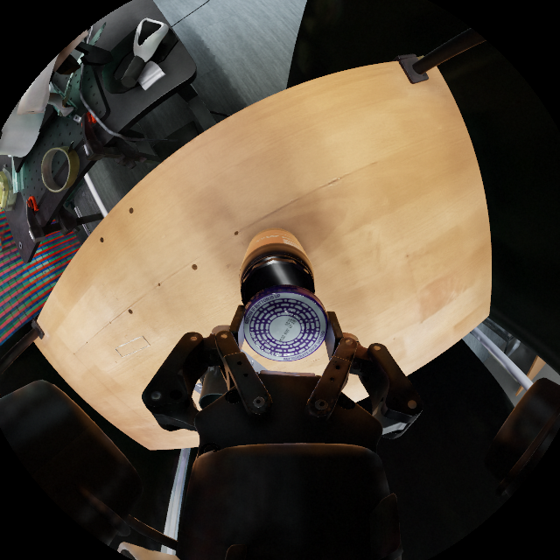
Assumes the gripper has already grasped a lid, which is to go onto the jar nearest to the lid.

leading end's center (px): (284, 323)
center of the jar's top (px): (278, 296)
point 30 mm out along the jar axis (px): (280, 315)
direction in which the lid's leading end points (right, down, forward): [0.01, -0.36, 0.93]
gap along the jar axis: 0.012 m
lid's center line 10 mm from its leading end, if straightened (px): (285, 330)
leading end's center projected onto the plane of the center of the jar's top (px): (283, 315)
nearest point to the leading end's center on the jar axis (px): (279, 303)
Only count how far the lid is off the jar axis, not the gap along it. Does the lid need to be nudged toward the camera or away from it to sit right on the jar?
Toward it
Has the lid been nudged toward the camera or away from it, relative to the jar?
Away from it
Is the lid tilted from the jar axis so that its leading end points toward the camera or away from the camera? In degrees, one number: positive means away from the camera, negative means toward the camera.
+1.7
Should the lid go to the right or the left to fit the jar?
It should go to the left.
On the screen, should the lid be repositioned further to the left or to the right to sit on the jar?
It should be repositioned further to the left.
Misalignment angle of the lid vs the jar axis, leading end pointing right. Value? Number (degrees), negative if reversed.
+3.6
